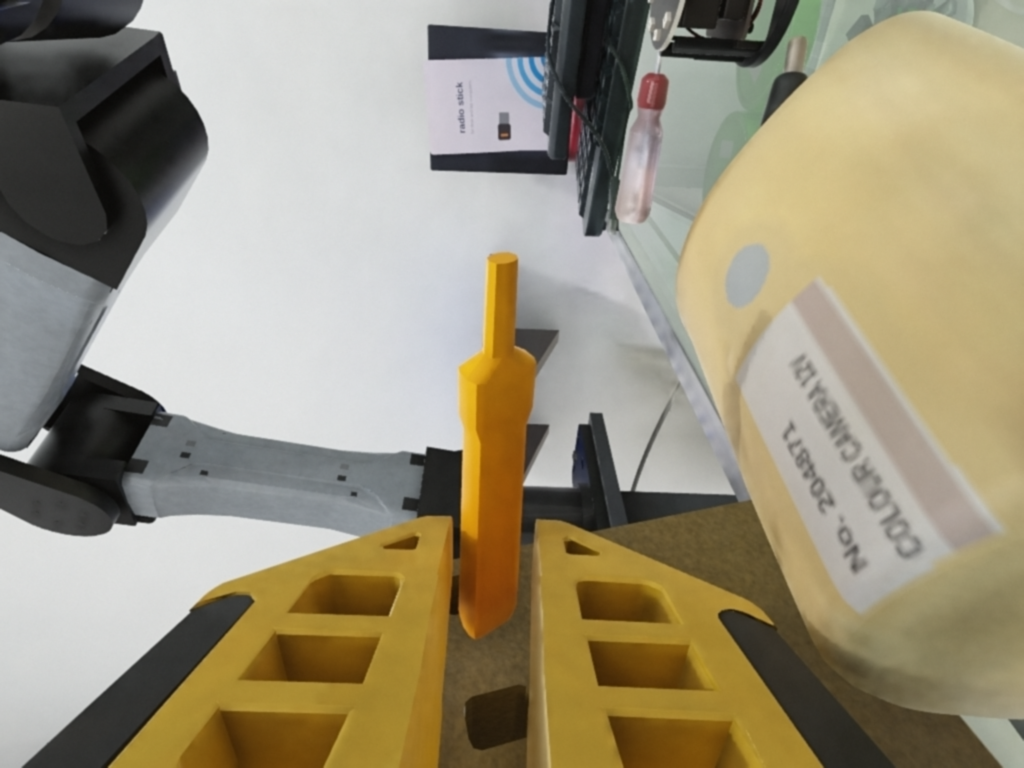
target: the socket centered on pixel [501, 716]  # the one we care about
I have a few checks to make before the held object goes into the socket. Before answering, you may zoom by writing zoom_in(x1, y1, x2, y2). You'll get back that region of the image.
zoom_in(310, 388, 690, 768)
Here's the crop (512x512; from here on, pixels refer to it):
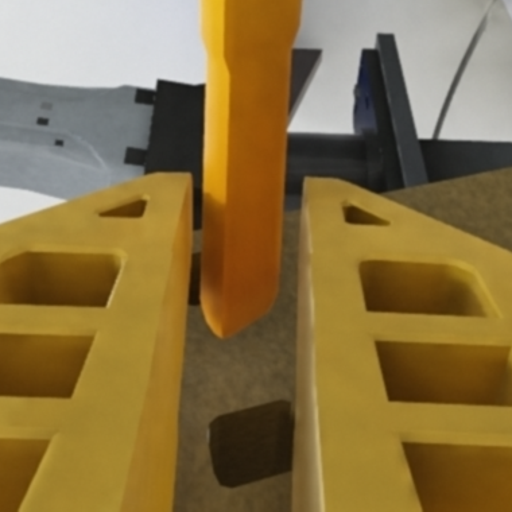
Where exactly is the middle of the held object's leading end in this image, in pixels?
(239, 309)
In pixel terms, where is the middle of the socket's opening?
(257, 441)
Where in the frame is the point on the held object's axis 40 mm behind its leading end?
(246, 91)
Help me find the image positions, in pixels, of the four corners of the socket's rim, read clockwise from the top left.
(203, 419), (293, 396), (313, 465), (217, 492)
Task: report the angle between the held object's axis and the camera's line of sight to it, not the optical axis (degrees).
30.8°
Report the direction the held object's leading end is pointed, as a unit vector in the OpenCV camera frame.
[-0.05, 0.80, 0.60]
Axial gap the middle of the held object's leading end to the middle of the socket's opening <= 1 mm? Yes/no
no
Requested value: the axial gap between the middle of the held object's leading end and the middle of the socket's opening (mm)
16.5 mm
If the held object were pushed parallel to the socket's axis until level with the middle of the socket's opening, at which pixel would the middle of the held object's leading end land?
(236, 371)
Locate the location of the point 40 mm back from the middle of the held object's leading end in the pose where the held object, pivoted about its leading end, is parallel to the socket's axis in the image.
(247, 93)
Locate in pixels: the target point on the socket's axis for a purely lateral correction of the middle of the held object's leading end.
(262, 382)
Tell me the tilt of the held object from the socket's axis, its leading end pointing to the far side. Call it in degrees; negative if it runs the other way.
-0.5
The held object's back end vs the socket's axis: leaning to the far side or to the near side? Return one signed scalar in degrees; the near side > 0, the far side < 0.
-0.5
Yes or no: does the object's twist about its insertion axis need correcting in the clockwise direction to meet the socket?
Yes
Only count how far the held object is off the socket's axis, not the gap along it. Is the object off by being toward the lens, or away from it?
Away from the lens, 9.4 mm.
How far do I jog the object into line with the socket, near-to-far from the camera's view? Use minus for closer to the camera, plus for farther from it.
-9.4 mm
